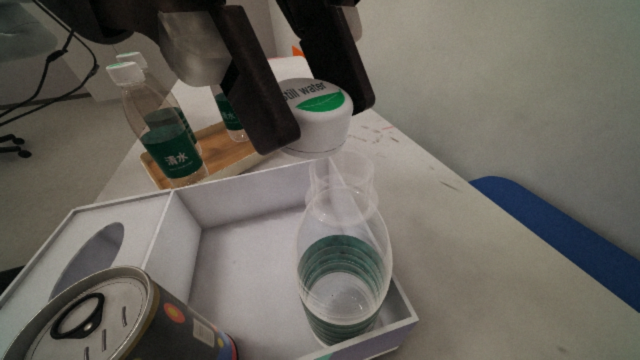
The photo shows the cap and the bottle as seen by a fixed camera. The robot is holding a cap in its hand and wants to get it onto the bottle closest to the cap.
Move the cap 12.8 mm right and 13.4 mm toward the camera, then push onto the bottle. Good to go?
Not yet. Swing the cap's upper end 11° left and 7° away from the camera, pivoting on its leading end. Then make that move, and guide it straight on.
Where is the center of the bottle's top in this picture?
(341, 166)
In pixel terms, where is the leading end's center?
(307, 132)
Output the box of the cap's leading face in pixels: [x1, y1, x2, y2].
[267, 111, 346, 159]
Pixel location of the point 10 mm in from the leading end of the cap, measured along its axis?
(309, 110)
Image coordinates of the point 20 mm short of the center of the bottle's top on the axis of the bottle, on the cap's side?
(341, 118)
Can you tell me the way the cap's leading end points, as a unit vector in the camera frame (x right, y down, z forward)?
[-0.13, 0.67, 0.73]
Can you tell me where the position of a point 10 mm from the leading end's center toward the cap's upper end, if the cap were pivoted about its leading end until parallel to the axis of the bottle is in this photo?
(304, 109)
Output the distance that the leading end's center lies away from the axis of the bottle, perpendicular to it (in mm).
18.5
